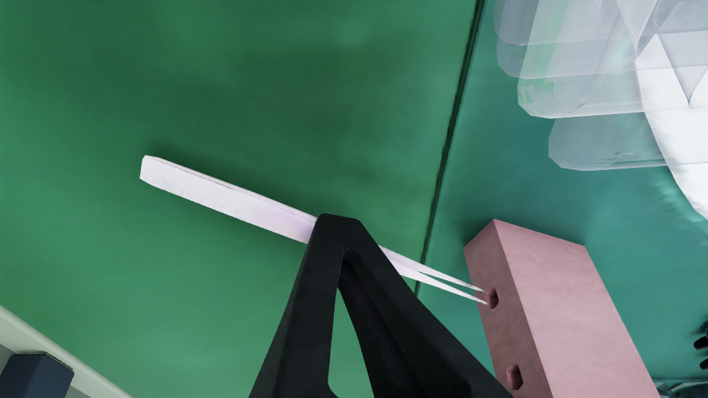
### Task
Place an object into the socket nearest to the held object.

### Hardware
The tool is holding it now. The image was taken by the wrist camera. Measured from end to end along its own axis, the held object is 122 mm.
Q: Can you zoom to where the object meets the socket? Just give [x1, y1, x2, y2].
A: [420, 250, 520, 350]
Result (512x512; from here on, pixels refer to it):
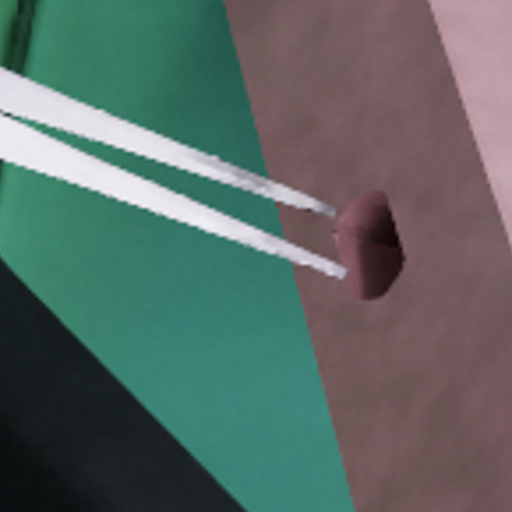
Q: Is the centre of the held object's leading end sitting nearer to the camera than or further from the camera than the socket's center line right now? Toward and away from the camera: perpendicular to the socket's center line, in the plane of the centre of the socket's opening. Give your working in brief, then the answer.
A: Leading end at [337, 241], socket at [368, 246]
Gap along the axis ≈ 2.2 mm
Pushed straight in, it lands at [362, 247]
Its miss has a component of 6.0 px further from the camera
Scale that way ≈ 9.49 px/mm
Offset = 6.0 / 9.49 = 0.6 mm
So: further
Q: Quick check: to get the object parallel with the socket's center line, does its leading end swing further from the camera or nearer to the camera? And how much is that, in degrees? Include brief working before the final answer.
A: If it were straight, the object would be seen about 51° from end-on
It's seen about 55° from end-on
Its tail end leans 55 - 51 = 4° further from the camera, so its leading end points nearer to the camera
So: further, 4°
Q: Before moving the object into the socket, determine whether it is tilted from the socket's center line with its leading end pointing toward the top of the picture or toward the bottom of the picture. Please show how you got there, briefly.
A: Leading end at [337, 241]
20 mm back along its center line: [97, 150]
If it were straight, that would be at [98, 187]
The difference has a component of 36.4 px toward the top of the picture
At about 14.81 px/mm, that's 36.4 / 14.81 = 2.5 mm
Its tail end leans asin(2.5 / 20) = 7° that way, so its leading end points toward the bottom of the picture
So: down
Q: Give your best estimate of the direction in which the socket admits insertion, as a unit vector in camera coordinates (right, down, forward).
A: [0.91, 0.26, 0.32]
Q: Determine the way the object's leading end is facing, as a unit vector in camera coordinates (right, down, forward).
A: [0.90, 0.37, 0.24]
